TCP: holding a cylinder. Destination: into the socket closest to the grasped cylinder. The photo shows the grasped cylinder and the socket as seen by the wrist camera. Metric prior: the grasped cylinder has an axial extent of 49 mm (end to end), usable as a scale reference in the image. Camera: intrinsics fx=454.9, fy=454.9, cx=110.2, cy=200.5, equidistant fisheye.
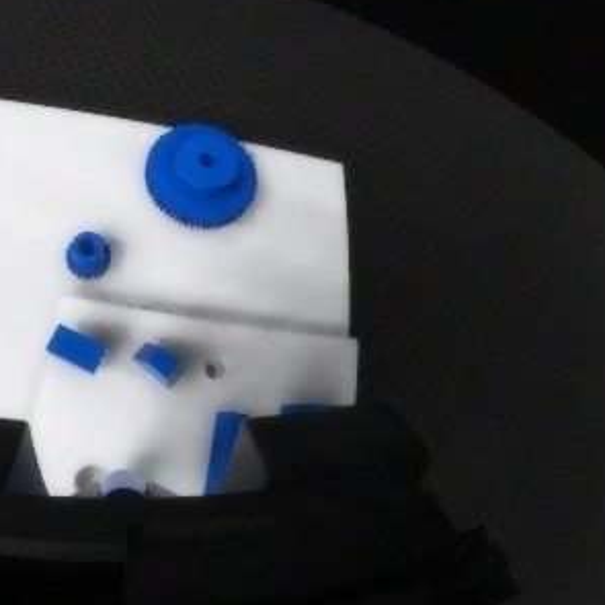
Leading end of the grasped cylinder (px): (122, 487)
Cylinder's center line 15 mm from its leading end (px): (122, 493)
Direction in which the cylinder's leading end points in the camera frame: [0.01, 0.45, 0.89]
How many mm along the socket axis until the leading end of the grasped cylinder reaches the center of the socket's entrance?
Can't tell exactly from nearly end-on: about 9 to 31 mm. A side view would help.
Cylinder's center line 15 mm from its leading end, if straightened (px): (125, 494)
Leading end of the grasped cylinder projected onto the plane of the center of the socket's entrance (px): (120, 483)
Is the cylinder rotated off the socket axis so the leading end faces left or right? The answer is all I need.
Right
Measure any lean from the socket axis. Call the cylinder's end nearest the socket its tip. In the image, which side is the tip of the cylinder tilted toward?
Right
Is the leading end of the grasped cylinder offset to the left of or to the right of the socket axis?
Right
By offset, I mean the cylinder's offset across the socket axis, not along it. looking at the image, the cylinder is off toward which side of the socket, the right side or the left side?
the right side
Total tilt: 4°
